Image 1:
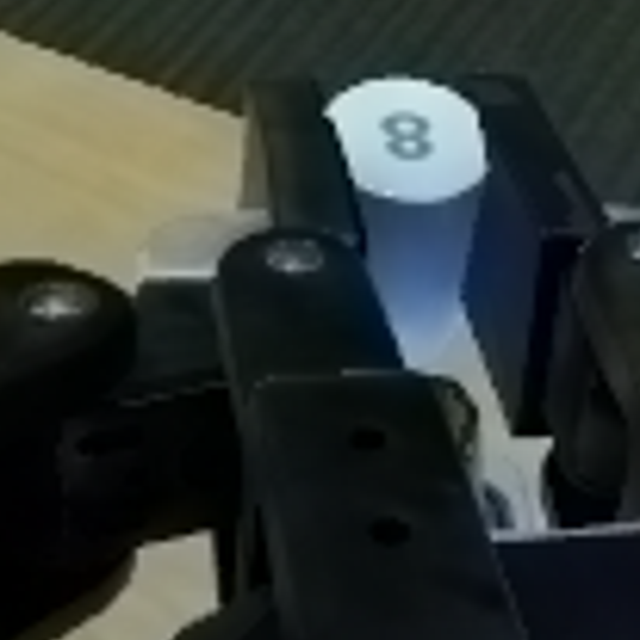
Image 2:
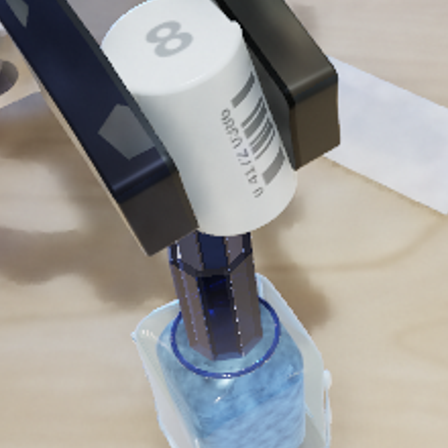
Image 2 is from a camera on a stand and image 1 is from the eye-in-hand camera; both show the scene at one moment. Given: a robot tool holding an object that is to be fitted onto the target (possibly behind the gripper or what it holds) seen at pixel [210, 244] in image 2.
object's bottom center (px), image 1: (372, 311)
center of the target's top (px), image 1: (419, 418)
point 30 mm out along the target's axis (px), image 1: (404, 244)
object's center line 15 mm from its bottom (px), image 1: (391, 221)
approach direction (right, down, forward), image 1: [0.19, 0.74, 0.64]
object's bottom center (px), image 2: (236, 186)
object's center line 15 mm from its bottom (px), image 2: (202, 113)
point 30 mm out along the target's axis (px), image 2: (183, 96)
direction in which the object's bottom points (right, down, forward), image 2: [0.10, 0.54, 0.84]
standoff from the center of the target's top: 15 mm
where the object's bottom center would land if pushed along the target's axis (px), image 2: (245, 252)
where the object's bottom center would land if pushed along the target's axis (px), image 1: (382, 392)
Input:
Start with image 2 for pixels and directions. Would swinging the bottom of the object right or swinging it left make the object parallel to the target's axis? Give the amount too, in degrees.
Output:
12° left
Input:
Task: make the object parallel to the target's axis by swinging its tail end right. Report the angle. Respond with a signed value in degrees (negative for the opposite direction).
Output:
12
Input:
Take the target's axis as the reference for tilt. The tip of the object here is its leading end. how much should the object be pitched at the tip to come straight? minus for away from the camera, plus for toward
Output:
+2°
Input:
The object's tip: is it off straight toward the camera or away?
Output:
Away, by 2°.
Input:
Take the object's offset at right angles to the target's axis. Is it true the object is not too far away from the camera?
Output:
Yes
